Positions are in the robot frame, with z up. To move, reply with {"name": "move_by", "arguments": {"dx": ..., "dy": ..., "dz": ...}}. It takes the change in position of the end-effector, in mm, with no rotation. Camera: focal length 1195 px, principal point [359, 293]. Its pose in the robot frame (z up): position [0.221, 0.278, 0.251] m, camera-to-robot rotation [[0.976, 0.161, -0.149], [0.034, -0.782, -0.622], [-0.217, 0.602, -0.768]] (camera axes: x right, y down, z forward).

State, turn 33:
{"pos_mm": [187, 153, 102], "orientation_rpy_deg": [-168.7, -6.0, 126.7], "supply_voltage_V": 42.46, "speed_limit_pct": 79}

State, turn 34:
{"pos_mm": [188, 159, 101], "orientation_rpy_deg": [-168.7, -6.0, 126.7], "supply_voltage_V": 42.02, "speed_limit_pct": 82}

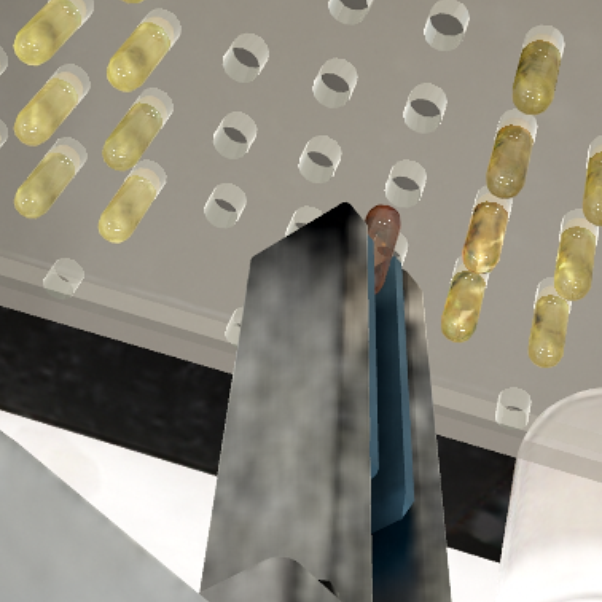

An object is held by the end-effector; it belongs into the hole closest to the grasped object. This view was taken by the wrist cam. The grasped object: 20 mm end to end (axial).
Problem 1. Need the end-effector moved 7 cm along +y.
{"name": "move_by", "arguments": {"dx": 0, "dy": 70, "dz": 0}}
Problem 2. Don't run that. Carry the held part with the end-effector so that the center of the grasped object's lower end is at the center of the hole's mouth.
{"name": "move_by", "arguments": {"dx": 1, "dy": 0, "dz": -7}}
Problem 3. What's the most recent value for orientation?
[-168.7, -6.0, 126.7]
